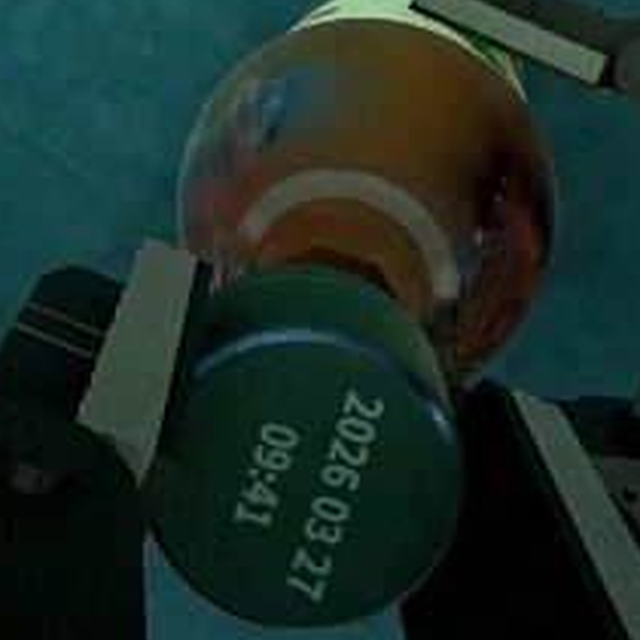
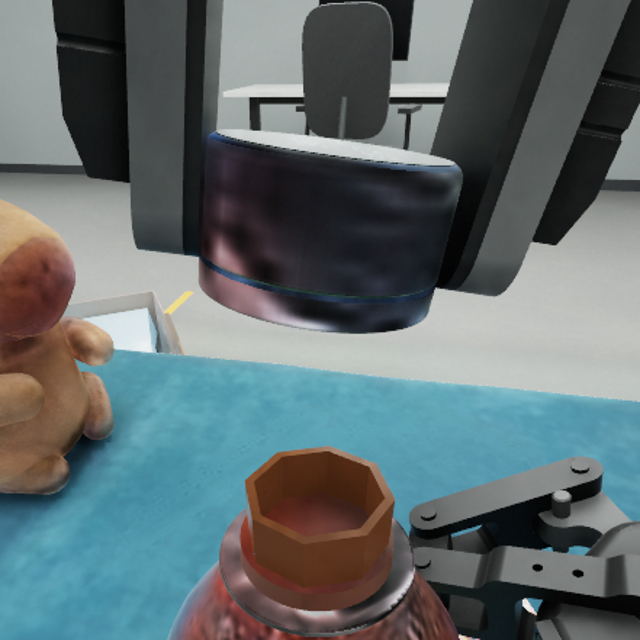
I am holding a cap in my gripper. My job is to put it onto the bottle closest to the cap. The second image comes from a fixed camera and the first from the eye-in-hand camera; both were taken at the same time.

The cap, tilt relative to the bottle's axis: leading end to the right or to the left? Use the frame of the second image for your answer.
left
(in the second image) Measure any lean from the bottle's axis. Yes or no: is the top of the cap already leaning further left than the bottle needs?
no
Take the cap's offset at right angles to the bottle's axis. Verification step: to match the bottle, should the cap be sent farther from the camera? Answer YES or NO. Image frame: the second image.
NO
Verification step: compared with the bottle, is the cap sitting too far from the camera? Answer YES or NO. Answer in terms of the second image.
YES
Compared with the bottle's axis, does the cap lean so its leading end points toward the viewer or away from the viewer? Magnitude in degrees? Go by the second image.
toward, 4°
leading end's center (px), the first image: (298, 402)
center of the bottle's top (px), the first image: (326, 323)
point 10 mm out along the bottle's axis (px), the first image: (317, 355)
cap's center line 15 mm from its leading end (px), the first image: (299, 482)
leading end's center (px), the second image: (313, 291)
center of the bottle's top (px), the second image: (317, 488)
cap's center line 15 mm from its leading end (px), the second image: (334, 152)
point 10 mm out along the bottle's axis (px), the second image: (319, 435)
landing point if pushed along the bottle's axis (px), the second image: (308, 475)
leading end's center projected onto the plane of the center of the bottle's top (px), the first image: (329, 297)
